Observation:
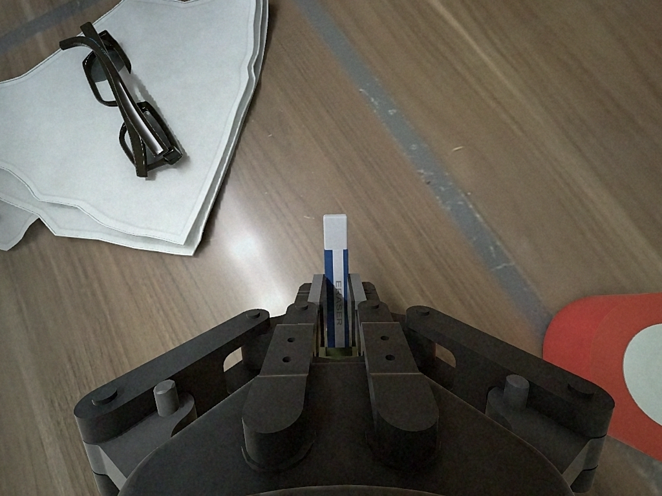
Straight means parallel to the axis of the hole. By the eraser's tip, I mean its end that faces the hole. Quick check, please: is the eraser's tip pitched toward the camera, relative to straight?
No
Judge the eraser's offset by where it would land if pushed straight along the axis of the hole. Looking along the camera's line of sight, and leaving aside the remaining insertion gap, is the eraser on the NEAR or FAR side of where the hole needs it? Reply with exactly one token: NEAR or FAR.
FAR
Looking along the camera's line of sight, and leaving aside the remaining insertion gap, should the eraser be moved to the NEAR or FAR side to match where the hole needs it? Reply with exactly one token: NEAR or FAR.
NEAR
